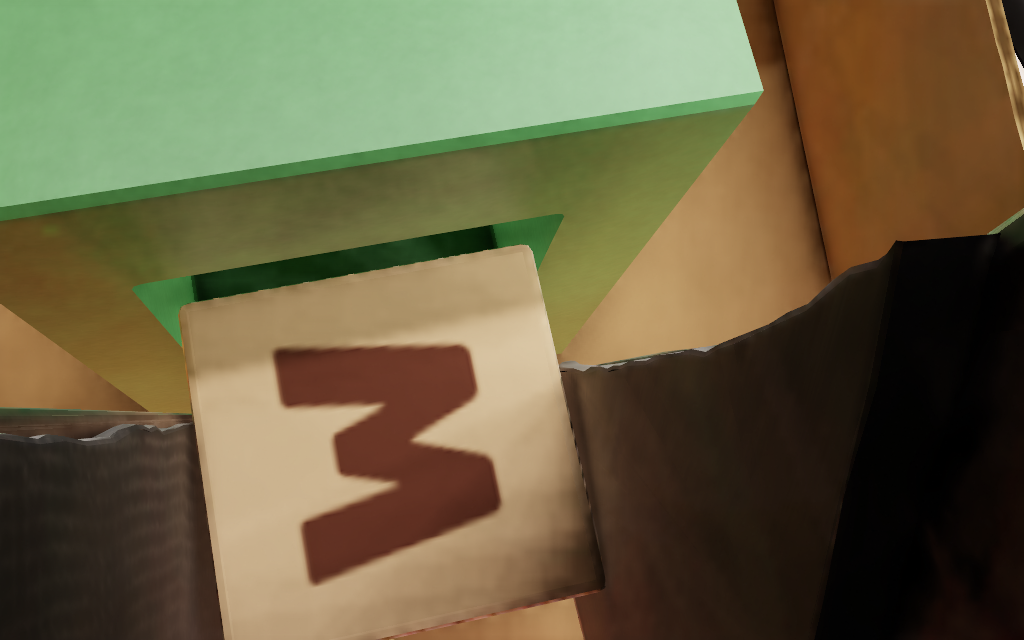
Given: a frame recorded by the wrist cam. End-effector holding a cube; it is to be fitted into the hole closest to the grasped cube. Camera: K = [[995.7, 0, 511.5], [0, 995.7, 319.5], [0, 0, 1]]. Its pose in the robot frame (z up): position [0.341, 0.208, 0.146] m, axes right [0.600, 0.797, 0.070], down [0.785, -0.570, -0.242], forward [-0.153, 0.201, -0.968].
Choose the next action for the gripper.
Twist the cube 2.5° clockwise, as seen from its rear end. Then guide it straight in.
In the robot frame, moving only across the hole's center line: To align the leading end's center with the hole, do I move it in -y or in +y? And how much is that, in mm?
0 mm
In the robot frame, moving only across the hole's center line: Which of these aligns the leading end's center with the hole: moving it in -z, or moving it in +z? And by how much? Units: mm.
0 mm
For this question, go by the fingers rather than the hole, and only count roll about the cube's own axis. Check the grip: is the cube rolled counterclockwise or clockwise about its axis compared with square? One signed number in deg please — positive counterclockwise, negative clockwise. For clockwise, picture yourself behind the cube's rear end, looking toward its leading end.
-0.4
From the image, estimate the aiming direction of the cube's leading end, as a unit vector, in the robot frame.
[-0.91, 0.42, -0.01]
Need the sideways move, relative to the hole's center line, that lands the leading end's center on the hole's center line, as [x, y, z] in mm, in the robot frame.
[-0.2, -0.5, -0.1]
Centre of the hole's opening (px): [360, 306]
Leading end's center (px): [368, 316]
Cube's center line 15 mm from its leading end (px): [395, 466]
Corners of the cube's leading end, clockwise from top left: [174, 302], [531, 239], [505, 326], [242, 376]
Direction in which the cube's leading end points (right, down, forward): [-0.21, -0.95, 0.23]
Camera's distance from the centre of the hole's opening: 10.0 cm
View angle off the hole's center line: 74.7°
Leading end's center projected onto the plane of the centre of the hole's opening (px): [365, 305]
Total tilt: 0.7°
